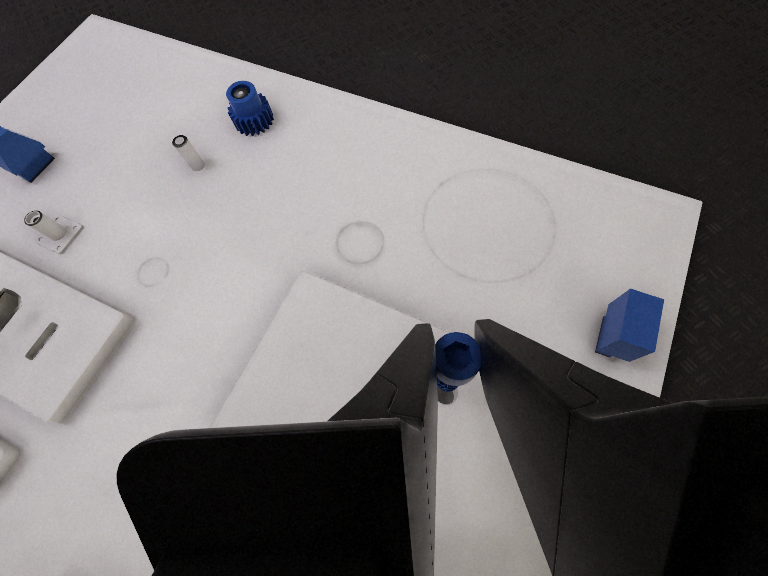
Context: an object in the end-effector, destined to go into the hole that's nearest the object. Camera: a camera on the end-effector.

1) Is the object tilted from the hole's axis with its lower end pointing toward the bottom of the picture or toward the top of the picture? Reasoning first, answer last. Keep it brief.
Lower end at (447, 378)
20 mm back along its center line: (454, 362)
If it were straight, that would be at (453, 366)
The difference has a component of 4.0 px toward the top of the picture
At about 3.66 px/mm, that's 4.0 / 3.66 = 1.1 mm
Its upper end leans asin(1.1 / 20) = 3° that way, so its lower end points toward the bottom of the picture
Final answer: Down
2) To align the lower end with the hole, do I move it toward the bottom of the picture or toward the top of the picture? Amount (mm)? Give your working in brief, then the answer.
Lower end at (447, 378), hole at (445, 391)
Gap along the axis ≈ 24.8 mm
Pushed straight in, it lands at (441, 389)
Its miss has a component of 2.8 px toward the top of the picture
Scale that way ≈ 2.72 px/mm
Offset = 2.8 / 2.72 = 1.0 mm
Final answer: 1.0 mm down
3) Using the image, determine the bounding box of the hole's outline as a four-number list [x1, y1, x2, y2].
[433, 379, 457, 404]
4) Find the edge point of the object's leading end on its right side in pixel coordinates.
(460, 378)
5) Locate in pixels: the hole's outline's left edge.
(433, 392)
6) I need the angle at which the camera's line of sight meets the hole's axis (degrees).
9
